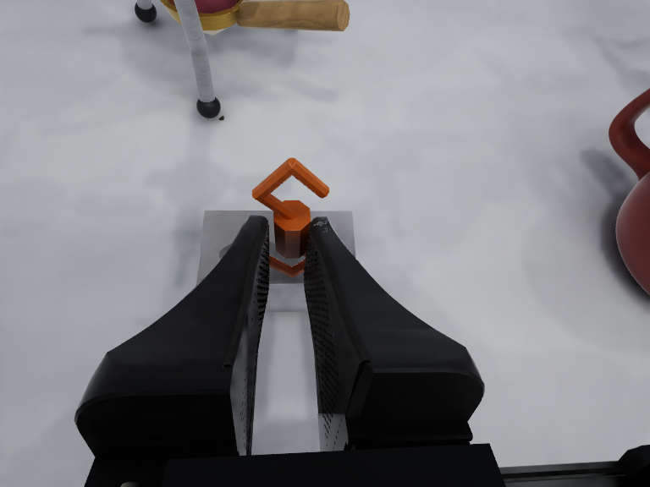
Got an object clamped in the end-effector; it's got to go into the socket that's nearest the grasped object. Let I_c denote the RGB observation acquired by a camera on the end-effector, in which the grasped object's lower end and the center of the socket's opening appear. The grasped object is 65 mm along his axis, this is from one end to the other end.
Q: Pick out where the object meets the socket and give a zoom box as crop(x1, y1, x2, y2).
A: crop(180, 100, 430, 350)
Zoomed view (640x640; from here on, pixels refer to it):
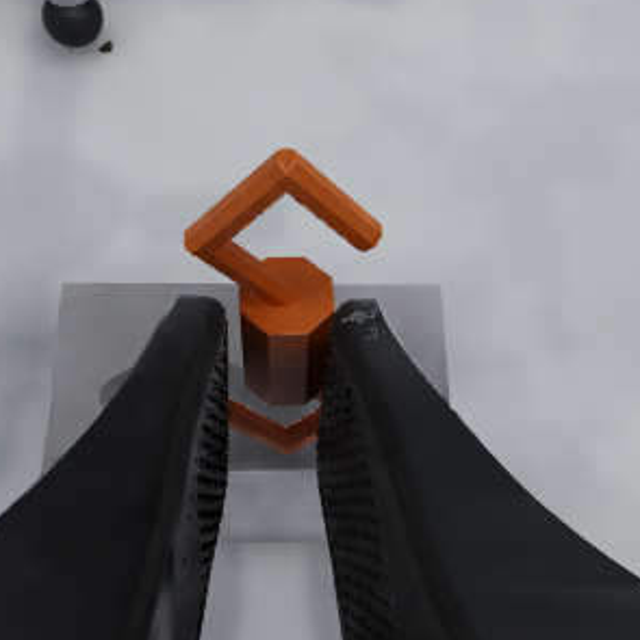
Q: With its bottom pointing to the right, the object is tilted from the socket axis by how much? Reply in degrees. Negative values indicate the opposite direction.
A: -1
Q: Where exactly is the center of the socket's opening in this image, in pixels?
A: [185, 395]
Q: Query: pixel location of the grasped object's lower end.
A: [286, 446]
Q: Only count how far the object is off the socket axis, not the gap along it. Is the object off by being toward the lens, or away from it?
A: Toward the lens, 11.8 mm.
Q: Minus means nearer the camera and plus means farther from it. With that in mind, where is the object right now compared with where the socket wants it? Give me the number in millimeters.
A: -11.8 mm
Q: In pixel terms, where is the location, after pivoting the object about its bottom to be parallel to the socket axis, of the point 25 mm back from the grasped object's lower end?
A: [286, 374]
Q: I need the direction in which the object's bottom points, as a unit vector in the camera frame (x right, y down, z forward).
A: [-0.07, 0.50, 0.86]
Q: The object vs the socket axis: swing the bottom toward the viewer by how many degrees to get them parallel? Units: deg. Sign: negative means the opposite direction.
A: -3
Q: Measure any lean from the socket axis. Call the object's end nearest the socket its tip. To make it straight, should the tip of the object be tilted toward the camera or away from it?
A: The tip should be tilted 3° away from the camera.
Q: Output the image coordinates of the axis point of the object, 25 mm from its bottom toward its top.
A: [286, 364]
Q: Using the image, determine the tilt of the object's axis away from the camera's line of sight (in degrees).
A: 25
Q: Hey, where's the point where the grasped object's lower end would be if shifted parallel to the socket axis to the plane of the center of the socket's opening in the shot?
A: [286, 452]
